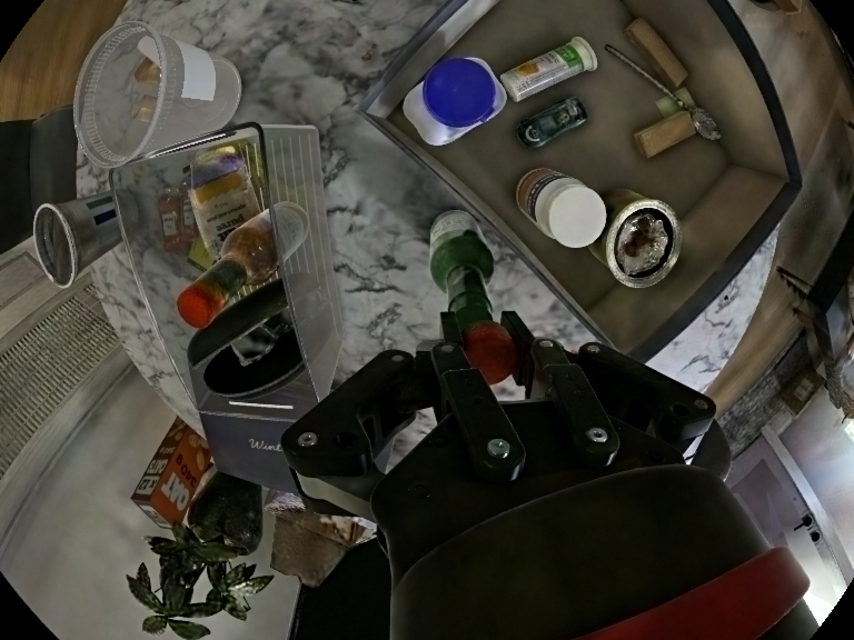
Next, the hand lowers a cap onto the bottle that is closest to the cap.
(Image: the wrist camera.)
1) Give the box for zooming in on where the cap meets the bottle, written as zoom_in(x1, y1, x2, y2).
zoom_in(410, 270, 530, 390)
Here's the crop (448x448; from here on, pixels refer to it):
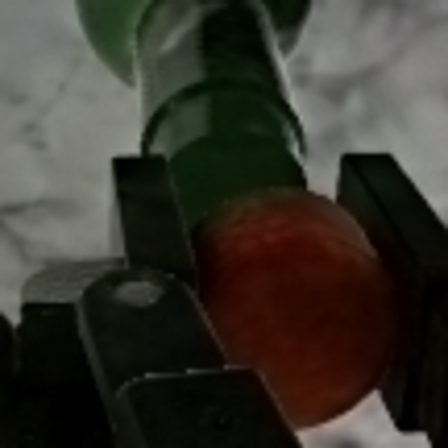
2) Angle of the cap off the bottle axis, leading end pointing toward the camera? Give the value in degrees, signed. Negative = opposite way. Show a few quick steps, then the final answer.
Leading end at (271, 281)
10 mm back along its center line: (287, 320)
If it were straight, that would be at (281, 330)
The difference has a component of 7.8 px toward the camera
At about 6.74 px/mm, that's 7.8 / 6.74 = 1.2 mm
Its back end leans asin(1.2 / 10) = 7° that way, so its leading end points away from the camera
So: -7
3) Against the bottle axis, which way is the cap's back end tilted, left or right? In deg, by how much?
Right, 6°
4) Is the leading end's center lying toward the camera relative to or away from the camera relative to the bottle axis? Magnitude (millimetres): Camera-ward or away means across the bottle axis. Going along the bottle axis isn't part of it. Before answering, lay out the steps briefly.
Leading end at (271, 281), bottle at (231, 199)
Gap along the axis ≈ 27.5 mm
Pushed straight on, it lands at (248, 170)
Its miss has a component of 25.1 px toward the camera
Scale that way ≈ 5.99 px/mm
Offset = 25.1 / 5.99 = 4.2 mm
So: Toward, 4.2 mm
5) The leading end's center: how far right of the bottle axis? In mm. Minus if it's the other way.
3.3
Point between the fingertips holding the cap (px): (249, 221)
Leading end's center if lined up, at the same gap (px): (250, 313)
